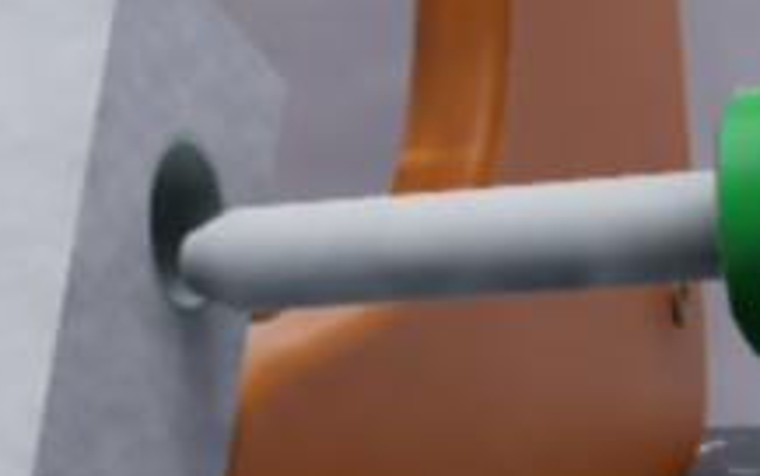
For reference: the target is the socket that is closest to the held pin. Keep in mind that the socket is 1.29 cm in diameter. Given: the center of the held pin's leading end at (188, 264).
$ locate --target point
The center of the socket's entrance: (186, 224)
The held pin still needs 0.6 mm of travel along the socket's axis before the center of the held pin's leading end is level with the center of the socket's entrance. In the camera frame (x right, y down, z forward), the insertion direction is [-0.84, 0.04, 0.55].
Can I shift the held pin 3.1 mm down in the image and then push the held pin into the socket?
Not yet. That move goes the wrong way. Tilt the held pin's tail end 3° down in the image and 7° towards the camera, pivoting on its leading end. Shift the held pin 3.1 mm up in the image. Then push it straight in.
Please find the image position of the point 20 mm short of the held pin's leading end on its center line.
(440, 245)
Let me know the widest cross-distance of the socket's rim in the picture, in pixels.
165
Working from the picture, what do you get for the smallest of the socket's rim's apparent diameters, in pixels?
73
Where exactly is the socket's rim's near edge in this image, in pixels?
(149, 225)
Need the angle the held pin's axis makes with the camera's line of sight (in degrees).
71
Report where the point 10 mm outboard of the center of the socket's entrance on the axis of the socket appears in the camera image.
(305, 220)
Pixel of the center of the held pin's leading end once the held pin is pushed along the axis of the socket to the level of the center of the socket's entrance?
(181, 264)
